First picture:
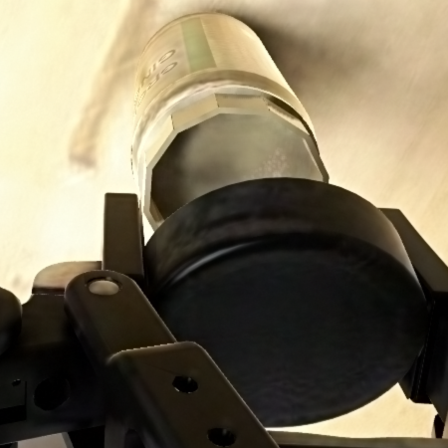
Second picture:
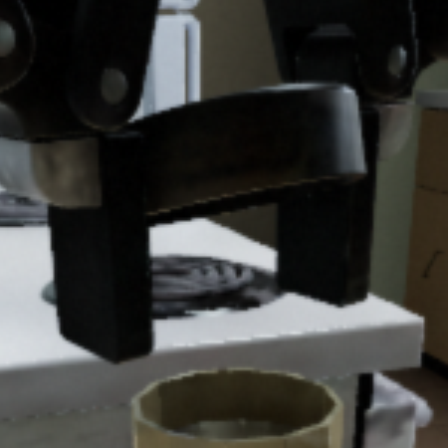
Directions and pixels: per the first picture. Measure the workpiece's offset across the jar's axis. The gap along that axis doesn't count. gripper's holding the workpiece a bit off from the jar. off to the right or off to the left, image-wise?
to the right

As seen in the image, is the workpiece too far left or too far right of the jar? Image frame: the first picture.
Too far right

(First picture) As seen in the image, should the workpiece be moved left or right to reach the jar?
Left

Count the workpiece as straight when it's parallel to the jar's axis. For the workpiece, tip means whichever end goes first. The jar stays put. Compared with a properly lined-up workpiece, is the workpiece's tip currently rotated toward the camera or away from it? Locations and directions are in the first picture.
The tip is rotated 14° toward the camera.

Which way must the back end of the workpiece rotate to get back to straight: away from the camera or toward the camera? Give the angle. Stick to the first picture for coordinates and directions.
Toward the camera, 14°

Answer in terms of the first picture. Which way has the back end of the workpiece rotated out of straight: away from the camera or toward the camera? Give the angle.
Away from the camera, 14°

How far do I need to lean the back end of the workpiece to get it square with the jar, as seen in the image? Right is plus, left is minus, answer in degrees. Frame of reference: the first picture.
5°

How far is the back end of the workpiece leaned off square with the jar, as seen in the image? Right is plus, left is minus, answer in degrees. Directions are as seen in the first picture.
-5°

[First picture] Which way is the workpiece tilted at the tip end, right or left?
Right
